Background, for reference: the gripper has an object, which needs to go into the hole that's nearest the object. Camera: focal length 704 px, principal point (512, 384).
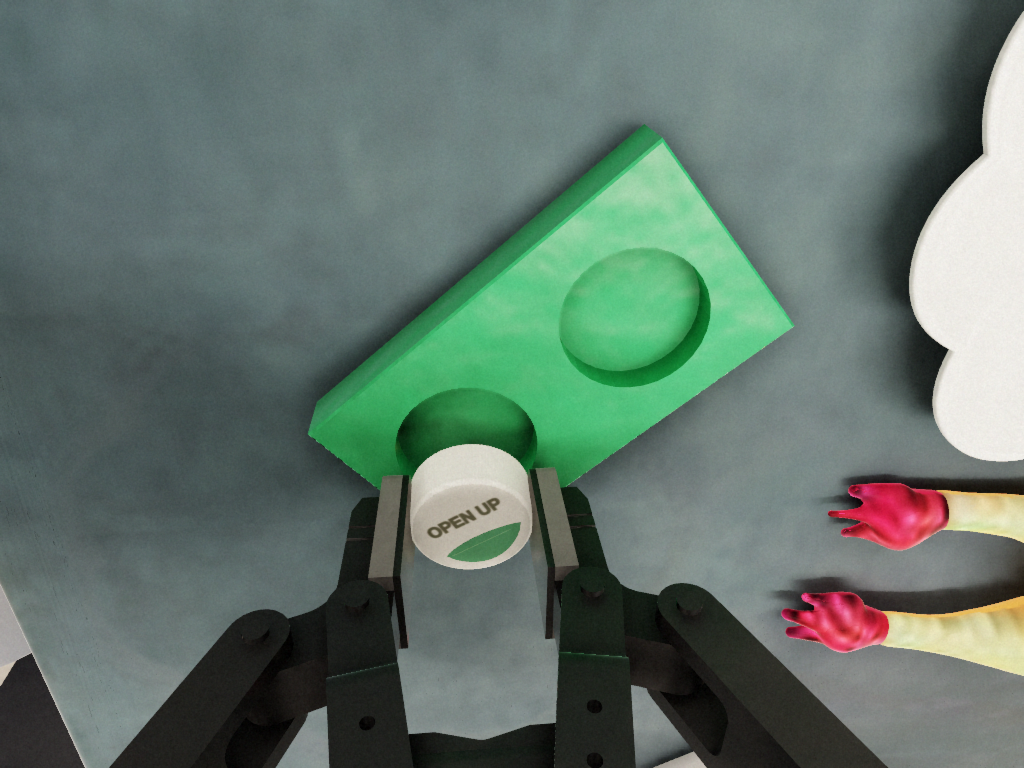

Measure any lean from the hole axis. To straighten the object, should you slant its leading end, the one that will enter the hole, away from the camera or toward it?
away
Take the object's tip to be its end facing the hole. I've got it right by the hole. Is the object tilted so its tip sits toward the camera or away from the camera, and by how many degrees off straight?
Tip toward the camera, 3.2°
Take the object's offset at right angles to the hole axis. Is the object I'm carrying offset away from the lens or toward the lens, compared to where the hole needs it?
It's offset away from the lens.
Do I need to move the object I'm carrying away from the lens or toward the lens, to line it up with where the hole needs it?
I need to move it toward the lens.
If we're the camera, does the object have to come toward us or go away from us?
toward us
